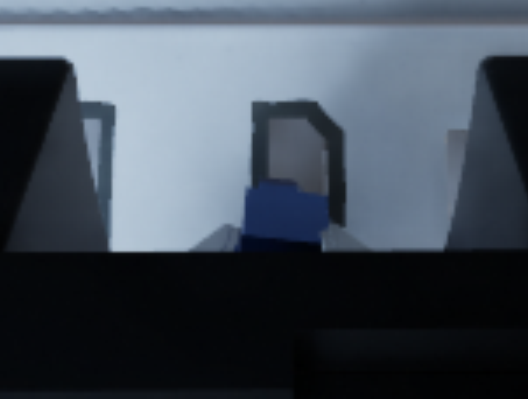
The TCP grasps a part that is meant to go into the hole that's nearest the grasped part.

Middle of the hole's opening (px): (297, 180)
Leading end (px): (279, 235)
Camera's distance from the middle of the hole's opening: 19.2 cm
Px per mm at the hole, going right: 6.0
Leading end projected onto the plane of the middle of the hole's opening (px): (278, 223)
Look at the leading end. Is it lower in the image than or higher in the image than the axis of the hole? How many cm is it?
0.63 cm lower
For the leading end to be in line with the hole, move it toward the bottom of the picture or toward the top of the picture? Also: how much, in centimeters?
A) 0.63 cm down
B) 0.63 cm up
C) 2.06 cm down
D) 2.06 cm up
B
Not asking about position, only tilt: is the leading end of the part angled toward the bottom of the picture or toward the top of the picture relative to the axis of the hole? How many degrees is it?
Can't tell exactly from this view: probably between 28.0° up and 0.0°. I'd look again from closer, or from another side.
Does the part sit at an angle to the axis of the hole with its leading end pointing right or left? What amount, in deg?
Hard to tell from this view: probably between 27.0° left and 5.0° right. I'd look again from closer, or from another side.
